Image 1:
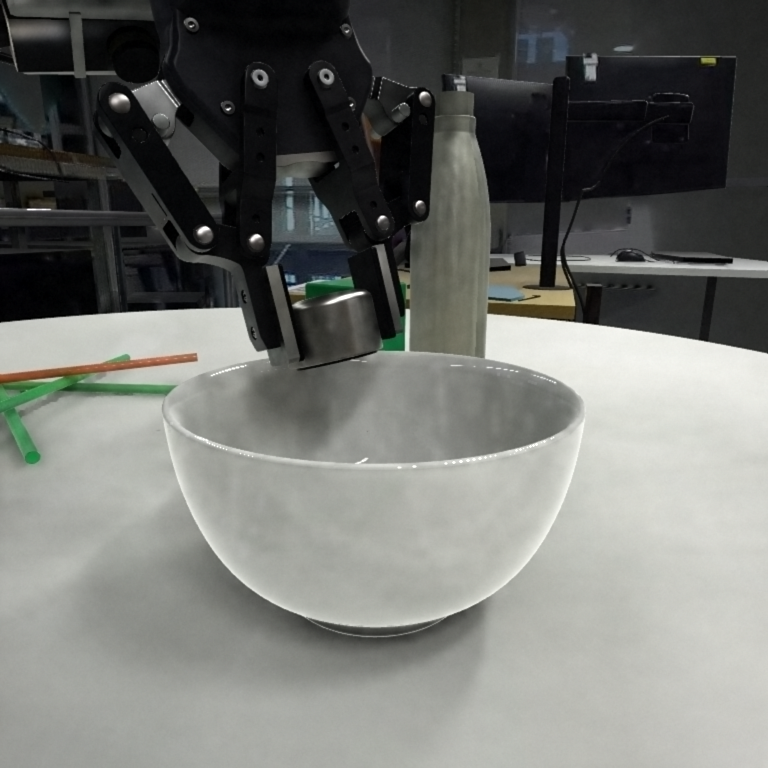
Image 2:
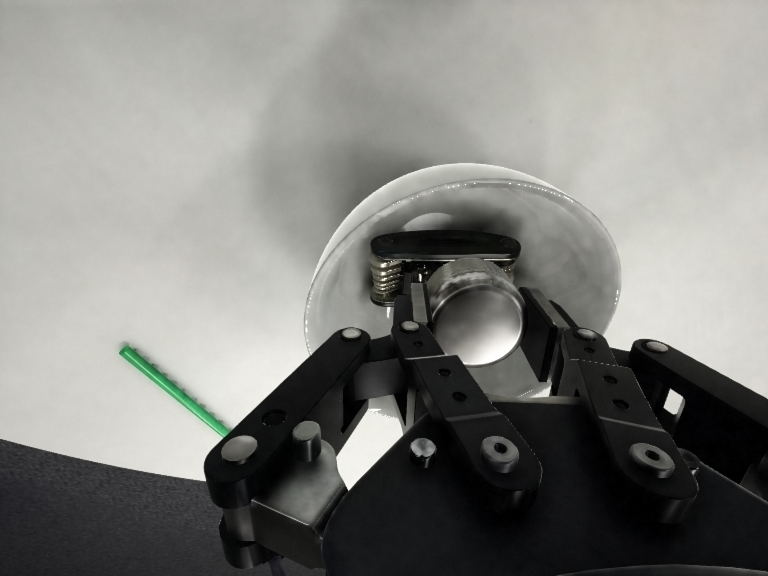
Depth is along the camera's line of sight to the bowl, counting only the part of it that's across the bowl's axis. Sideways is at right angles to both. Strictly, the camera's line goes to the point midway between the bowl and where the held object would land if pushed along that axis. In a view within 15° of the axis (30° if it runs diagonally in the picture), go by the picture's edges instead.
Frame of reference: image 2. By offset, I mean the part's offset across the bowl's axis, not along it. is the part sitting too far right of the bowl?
yes

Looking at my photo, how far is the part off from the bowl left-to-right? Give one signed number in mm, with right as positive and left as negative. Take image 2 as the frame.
+6.7 mm

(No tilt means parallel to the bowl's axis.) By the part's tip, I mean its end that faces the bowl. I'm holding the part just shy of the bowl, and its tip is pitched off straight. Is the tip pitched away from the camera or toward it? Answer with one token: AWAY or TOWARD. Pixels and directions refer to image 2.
AWAY

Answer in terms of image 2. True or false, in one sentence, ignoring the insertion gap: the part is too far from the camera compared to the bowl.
False, it is not too far from the camera.
